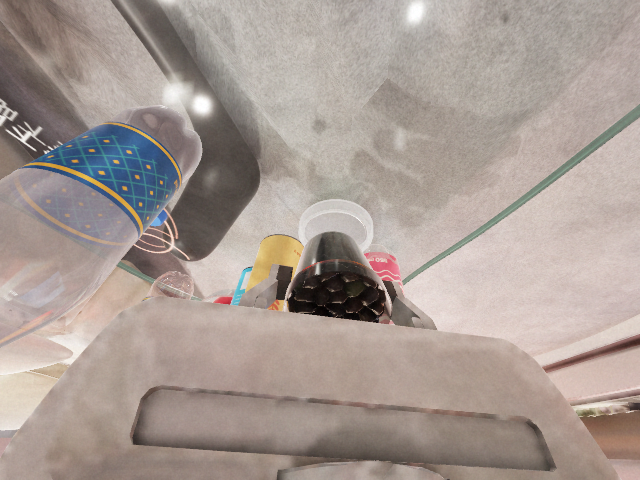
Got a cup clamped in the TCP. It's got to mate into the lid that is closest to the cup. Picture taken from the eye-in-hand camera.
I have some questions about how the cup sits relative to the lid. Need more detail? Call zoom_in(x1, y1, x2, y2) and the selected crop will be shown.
zoom_in(240, 190, 420, 370)
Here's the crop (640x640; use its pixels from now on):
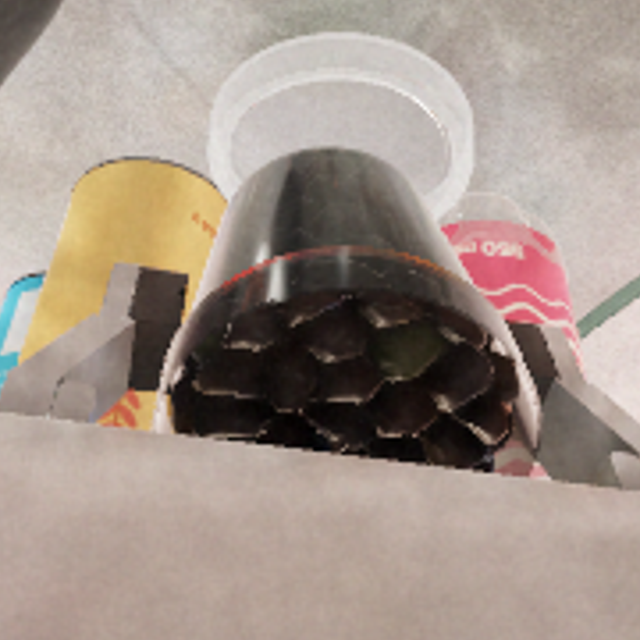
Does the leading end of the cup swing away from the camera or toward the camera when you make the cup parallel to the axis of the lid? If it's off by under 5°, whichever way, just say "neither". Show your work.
If it were straight, the cup would be seen about 52° from end-on
It's seen about 32° from end-on
Its rear end leans 52 - 32 = 20° toward the camera, so its leading end points away from the camera
=> toward
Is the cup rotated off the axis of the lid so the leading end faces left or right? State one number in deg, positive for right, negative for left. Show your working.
Leading end at (325, 238)
50 mm back along its center line: (339, 379)
If it were straight, that would be at (316, 435)
The difference has a component of 20.2 px right
At about 5.17 px/mm, that's 20.2 / 5.17 = 3.9 mm
Its rear end leans asin(3.9 / 50) = 4° that way, so its leading end points left
=> -4
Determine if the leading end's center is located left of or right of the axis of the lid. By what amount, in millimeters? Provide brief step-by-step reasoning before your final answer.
Leading end at (325, 238), lid at (339, 167)
Gap along the axis ≈ 23.3 mm
Pushed straight in, it lands at (328, 168)
Its miss has a component of 10.5 px left
Scale that way ≈ 3.84 px/mm
Offset = 10.5 / 3.84 = 2.7 mm
=> left, 2.7 mm
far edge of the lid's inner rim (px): (335, 238)
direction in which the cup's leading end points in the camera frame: [-0.01, -0.46, 0.89]
